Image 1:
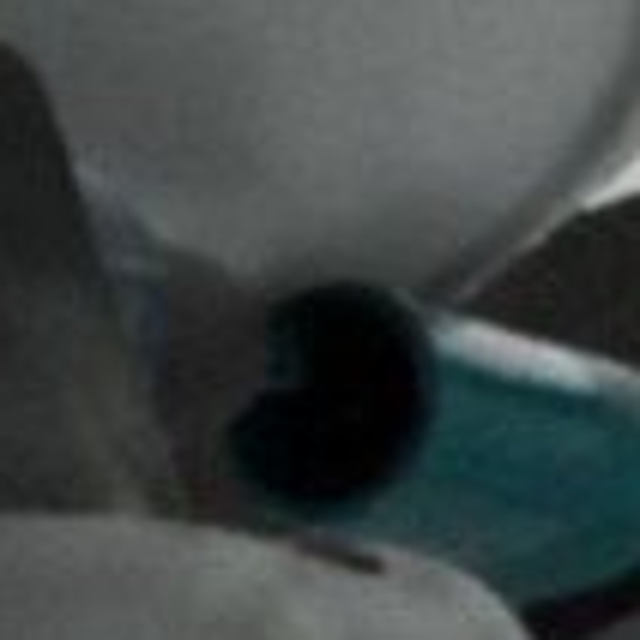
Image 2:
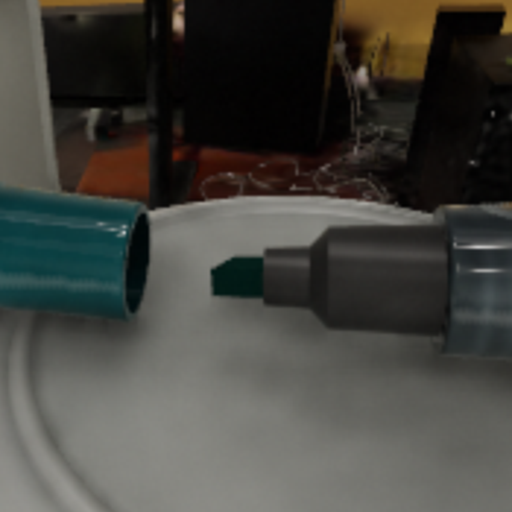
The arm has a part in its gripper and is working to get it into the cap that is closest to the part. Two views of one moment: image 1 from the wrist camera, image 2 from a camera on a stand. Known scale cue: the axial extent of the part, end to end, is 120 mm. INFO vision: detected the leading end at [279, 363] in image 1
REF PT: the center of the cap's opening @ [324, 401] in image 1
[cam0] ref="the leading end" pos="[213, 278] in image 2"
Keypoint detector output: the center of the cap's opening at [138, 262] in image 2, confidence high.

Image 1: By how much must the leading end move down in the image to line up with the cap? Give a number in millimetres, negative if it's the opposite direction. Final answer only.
1

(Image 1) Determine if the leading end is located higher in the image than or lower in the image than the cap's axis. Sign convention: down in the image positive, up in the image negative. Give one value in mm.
-1

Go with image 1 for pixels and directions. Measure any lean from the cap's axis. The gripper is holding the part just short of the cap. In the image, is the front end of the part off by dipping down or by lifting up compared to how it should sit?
up

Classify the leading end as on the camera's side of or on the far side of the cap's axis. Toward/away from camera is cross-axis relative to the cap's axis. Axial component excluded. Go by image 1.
camera's side

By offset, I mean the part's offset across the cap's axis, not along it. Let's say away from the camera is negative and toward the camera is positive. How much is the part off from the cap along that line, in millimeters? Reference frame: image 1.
+3 mm

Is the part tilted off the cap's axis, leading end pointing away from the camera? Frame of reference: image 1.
yes
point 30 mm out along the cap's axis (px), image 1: [28, 299]
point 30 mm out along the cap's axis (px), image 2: [384, 291]
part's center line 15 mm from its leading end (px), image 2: [345, 281]
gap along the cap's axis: 10 mm
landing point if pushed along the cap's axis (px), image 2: [132, 268]
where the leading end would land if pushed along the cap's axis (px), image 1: [366, 393]

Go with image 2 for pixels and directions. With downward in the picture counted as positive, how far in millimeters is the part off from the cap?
+1 mm

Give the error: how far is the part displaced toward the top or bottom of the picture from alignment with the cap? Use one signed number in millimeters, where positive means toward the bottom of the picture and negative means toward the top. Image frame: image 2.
+1 mm
